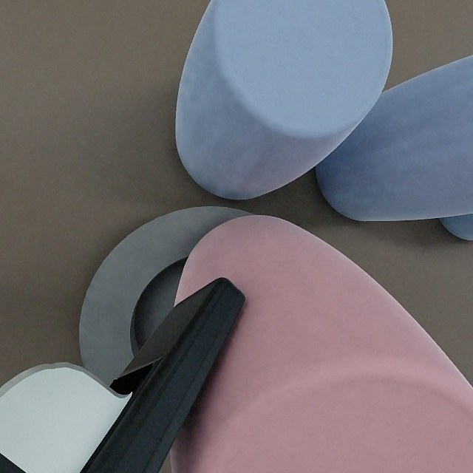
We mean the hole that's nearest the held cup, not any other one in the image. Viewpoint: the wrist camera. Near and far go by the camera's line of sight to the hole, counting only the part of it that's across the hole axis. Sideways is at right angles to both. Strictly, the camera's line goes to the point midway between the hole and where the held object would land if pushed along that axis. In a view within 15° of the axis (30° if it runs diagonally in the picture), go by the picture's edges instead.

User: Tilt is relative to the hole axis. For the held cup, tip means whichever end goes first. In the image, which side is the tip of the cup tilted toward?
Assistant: Right
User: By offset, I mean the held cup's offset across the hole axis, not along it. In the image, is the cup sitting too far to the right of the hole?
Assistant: Yes
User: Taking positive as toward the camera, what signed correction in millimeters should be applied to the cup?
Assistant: -10.3 mm
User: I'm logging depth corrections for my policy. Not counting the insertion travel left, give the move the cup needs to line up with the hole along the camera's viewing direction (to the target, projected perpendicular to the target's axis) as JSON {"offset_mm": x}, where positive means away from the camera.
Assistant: {"offset_mm": 10.3}
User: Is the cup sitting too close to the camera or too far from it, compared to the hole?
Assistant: Too close
